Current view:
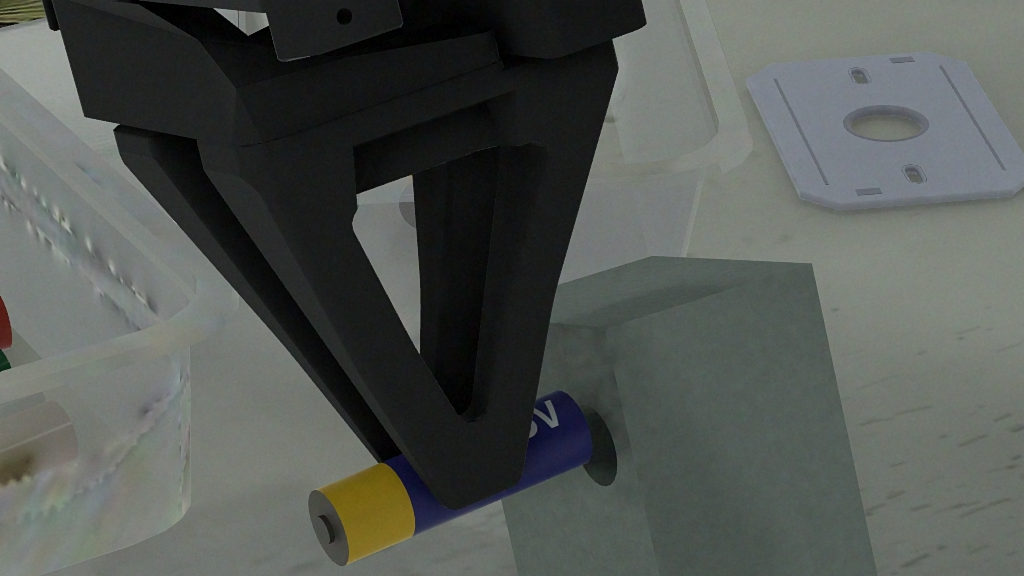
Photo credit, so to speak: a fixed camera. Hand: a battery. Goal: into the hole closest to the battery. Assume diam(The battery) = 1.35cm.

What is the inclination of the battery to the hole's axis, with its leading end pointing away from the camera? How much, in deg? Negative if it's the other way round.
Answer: -1

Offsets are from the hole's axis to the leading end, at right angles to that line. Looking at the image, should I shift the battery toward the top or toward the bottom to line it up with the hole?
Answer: Shift it toward the bottom of the image.

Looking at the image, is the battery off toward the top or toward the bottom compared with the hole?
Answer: It's off toward the top of the image.
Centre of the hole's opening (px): x=594, y=445
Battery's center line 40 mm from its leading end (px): x=372, y=509
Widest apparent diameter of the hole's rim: 85 px
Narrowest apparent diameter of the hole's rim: 38 px
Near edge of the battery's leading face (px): x=588, y=421
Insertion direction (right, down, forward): [0.86, -0.26, 0.44]
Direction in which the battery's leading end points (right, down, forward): [0.84, -0.33, 0.42]
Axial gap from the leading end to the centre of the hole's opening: 4 mm
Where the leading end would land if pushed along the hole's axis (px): x=592, y=420
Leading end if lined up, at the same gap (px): x=574, y=452
